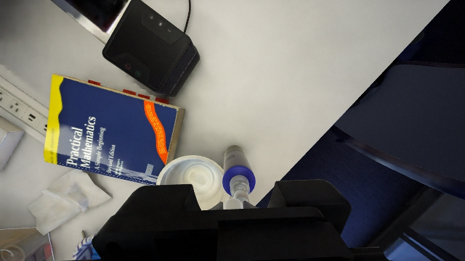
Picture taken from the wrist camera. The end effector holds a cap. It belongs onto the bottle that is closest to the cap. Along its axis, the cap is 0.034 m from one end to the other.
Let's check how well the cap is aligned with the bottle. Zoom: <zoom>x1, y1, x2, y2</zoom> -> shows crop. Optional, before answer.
<zoom>190, 160, 290, 260</zoom>
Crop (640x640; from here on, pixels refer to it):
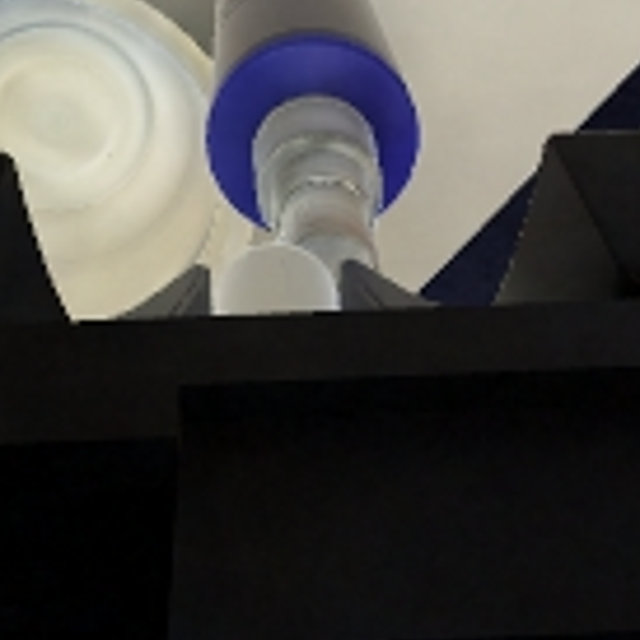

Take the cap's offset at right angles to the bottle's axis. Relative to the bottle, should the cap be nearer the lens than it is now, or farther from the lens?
Nearer

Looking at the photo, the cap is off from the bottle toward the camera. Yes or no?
No

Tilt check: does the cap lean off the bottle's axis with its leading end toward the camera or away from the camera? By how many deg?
Away, 15°
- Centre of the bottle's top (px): [333, 281]
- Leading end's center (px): [276, 307]
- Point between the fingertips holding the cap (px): [271, 284]
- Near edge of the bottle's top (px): [328, 237]
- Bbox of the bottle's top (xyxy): [285, 237, 380, 325]
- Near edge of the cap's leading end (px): [269, 242]
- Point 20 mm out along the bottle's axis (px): [346, 364]
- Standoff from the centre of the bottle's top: 3 mm
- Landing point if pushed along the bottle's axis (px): [275, 297]
